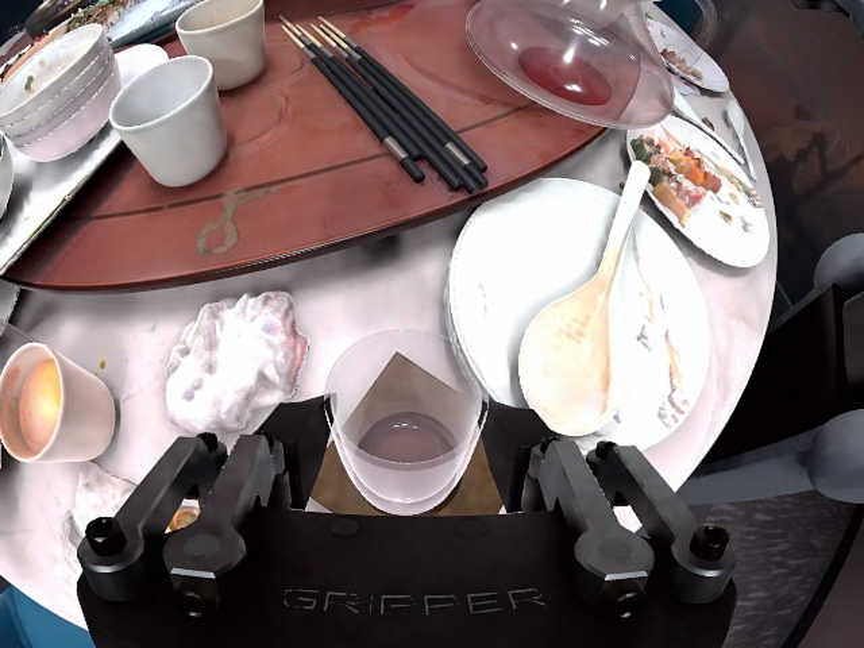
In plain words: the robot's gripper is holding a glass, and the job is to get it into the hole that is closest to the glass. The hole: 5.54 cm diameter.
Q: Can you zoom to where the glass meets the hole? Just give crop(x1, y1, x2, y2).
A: crop(300, 350, 550, 600)
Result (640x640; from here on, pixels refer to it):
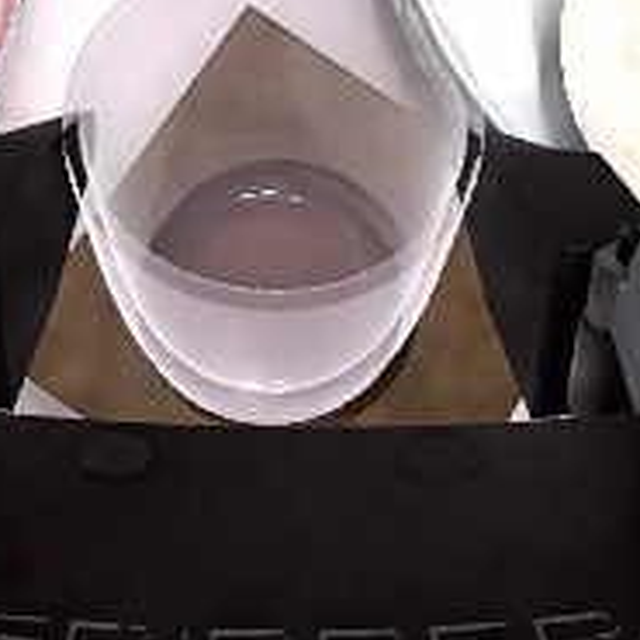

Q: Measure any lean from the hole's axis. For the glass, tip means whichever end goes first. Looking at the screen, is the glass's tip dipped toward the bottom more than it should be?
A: Yes

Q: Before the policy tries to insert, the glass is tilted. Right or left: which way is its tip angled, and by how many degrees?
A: Right, 3 degrees

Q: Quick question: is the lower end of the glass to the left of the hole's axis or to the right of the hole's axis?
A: left

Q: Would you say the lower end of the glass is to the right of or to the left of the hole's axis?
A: left

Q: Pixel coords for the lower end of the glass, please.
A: x=269, y=299

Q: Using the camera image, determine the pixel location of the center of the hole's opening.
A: x=280, y=299

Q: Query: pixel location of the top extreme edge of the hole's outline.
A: x=281, y=159

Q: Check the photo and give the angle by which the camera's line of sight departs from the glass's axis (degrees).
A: 21

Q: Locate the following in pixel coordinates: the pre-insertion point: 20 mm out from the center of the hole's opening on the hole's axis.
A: x=288, y=299

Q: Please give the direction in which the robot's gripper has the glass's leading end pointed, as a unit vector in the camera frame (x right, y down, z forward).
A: [-0.07, 0.66, 0.75]

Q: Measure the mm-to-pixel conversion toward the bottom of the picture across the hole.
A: 5.0

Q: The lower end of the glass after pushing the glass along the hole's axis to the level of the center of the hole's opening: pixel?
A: x=266, y=299
